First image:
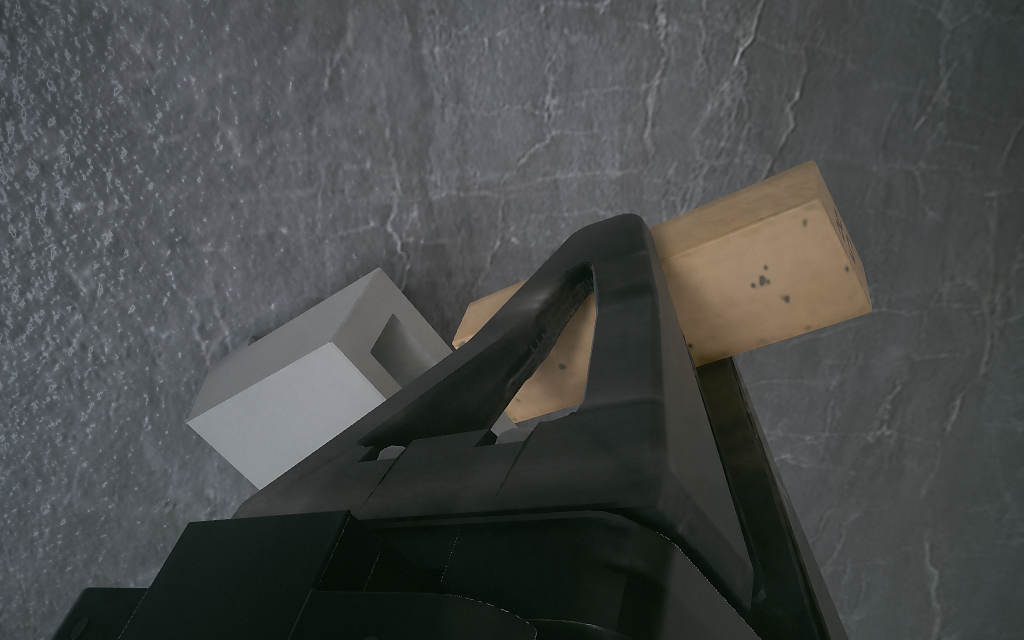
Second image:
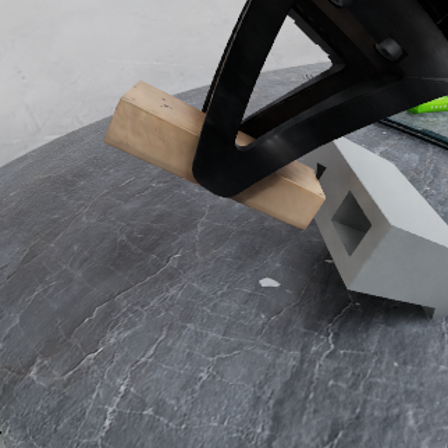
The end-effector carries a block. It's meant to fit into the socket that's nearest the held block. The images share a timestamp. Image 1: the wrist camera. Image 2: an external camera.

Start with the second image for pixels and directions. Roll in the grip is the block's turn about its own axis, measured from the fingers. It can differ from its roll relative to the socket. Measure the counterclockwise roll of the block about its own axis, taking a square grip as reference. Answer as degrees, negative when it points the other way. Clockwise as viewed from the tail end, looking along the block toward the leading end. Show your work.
Across its leading end, its midline runs from (299, 213) to (319, 182)
Square in the fingers, that would run from (299, 215) to (319, 181)
So it's rolled about 8° clockwise
Answer: -8
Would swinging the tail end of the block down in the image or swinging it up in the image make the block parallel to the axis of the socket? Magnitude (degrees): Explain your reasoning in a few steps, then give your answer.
Leading end at (309, 198)
50 mm back along its center line: (186, 139)
If it were straight, that would be at (182, 150)
The difference has a component of 11.2 px up in the image
At about 3.21 px/mm, that's 11.2 / 3.21 = 3.5 mm
Its tail end leans asin(3.5 / 50) = 4° that way, so its leading end points down in the image
Answer: 4 degrees down
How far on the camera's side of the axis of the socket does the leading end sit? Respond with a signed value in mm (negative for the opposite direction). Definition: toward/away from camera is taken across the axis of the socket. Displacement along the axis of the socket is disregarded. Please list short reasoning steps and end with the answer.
The second image: leading end at (309, 198), socket at (349, 222)
The first image: leading end at (491, 363), socket at (417, 371)
Let g be the gap along the axis, d the offset away from the second image's camera, and s the offset downward in the second image
s ≈ -2.9 mm
In the second image it looks 17.3 mm out along the axis: 0.84 g + 0.54 d + 0.01 s = 17.3
In the first image it looks 5.5 mm across the axis (down is positive): 0.66 d - 0.75 s = 5.5
Solving: g = 17.4 mm, d = 5.0 mm
Answer: -5.0
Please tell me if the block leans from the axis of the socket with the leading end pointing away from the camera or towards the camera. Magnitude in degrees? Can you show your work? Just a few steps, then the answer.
If it were straight, the block would be seen about 64° from end-on
It's seen about 66° from end-on
Its tail end leans 66 - 64 = 2° away from the camera, so its leading end points towards the camera
Answer: 2 degrees towards
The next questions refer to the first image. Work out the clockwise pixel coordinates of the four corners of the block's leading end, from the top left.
(468, 302), (527, 380), (513, 424), (449, 344)
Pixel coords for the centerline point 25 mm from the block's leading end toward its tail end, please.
(590, 327)
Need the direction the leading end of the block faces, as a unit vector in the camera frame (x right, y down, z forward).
[-0.81, 0.32, 0.49]
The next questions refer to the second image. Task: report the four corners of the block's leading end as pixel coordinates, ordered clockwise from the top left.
(313, 169), (327, 198), (305, 231), (294, 198)
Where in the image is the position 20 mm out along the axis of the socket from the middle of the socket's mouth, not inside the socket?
(305, 205)
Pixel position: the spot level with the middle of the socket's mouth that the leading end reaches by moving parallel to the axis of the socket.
(345, 212)
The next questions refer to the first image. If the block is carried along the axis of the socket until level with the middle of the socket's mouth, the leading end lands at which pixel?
(432, 391)
